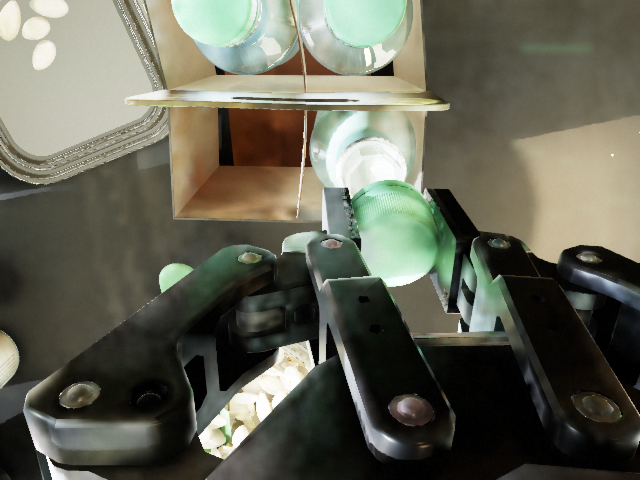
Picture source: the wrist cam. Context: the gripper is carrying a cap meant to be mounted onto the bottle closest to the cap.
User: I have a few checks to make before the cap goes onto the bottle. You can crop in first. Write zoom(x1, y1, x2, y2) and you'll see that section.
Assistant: zoom(280, 110, 450, 280)
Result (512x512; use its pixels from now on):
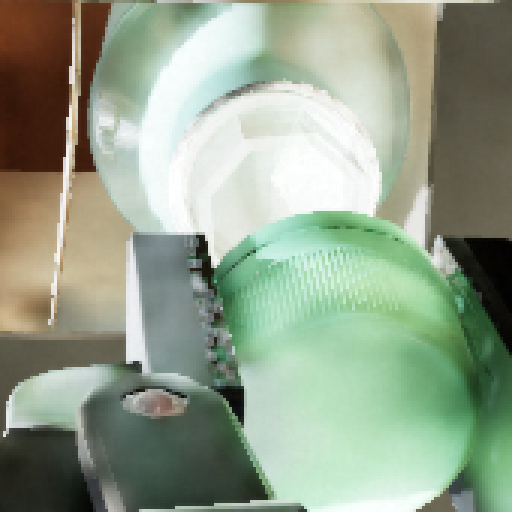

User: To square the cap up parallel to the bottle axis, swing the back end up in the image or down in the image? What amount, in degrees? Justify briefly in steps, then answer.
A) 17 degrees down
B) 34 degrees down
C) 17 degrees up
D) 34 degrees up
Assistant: Leading end at x=319, y=316
10 mm back along its center line: x=334, y=375
If it were straight, that would be at x=329, y=346
The difference has a component of 30.3 px down in the image
At about 10.11 px/mm, that's 30.3 / 10.11 = 3.0 mm
Its back end leans asin(3.0 / 10) = 17° that way, so its leading end points up in the image
So: C

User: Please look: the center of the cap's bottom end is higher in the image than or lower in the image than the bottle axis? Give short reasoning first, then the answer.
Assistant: Leading end at x=319, y=316, bottle at x=285, y=220
Gap along the axis ≈ 26.5 mm
Pushed straight on, it lands at x=296, y=251
Its miss has a component of 30.8 px down in the image
Scale that way ≈ 8.57 px/mm
Offset = 30.8 / 8.57 = 3.6 mm
So: Lower

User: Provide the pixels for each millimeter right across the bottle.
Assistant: 8.8

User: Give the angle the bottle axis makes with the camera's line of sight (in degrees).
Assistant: 14 degrees

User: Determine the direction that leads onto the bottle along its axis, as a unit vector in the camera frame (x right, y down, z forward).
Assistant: [0.01, -0.32, 0.95]
